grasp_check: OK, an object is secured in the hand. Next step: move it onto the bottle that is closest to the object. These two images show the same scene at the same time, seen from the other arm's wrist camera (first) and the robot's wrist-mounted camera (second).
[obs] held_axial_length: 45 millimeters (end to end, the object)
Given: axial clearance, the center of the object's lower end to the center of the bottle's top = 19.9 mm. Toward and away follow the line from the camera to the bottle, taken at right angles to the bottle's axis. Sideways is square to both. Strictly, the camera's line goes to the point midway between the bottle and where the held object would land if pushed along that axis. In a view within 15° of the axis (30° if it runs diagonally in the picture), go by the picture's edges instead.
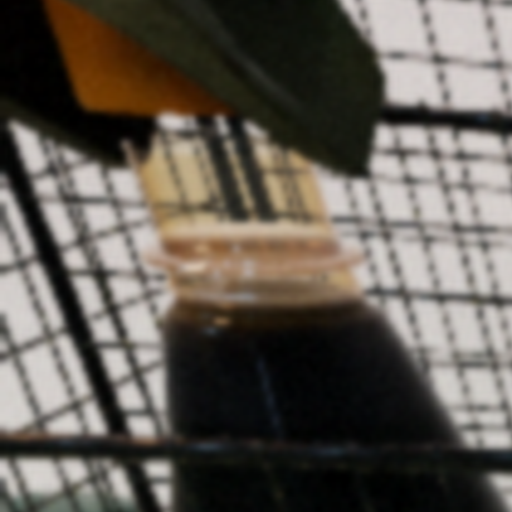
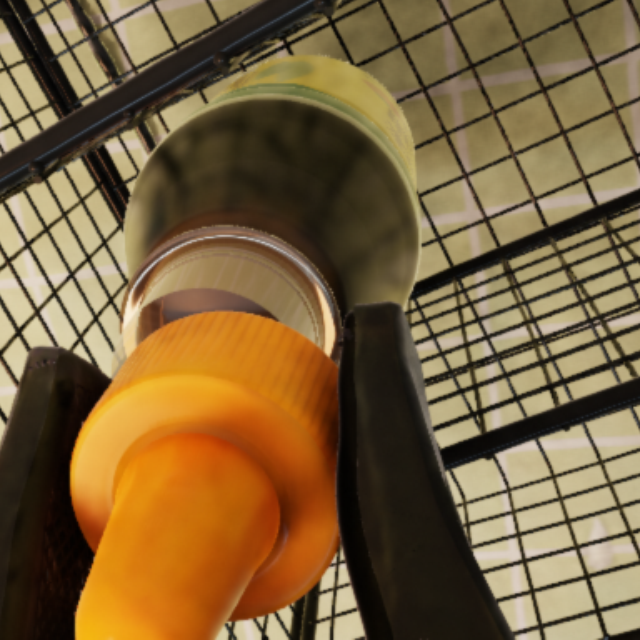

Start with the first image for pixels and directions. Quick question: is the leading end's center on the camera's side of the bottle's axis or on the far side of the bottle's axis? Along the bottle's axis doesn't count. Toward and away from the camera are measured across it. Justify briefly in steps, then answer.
The first image: leading end at (203,107), bottle at (249,235)
The second image: leading end at (234,431), bottle at (224,343)
Let g be the gap along the axis, d the offset away from the first image's camera, and s the offset to the right in the first image
s ≈ -0.2 mm
In the first image it looks 18.7 mm out along the axis: 0.99 g + 0.17 d = 18.7
In the second image it looks 5.4 mm across the axis (right is positive): -0.96 d + 0.27 s = 5.4
Solving: g = 19.9 mm, d = -5.7 mm
=> camera's side
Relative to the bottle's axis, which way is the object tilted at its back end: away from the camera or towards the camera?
away
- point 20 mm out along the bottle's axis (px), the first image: (203,102)
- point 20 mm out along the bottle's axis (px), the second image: (198,402)
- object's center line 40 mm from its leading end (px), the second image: (140,630)
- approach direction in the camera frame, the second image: [0.22, -0.32, 0.92]
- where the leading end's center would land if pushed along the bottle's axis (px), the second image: (255,369)
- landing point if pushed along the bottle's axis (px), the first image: (250,241)
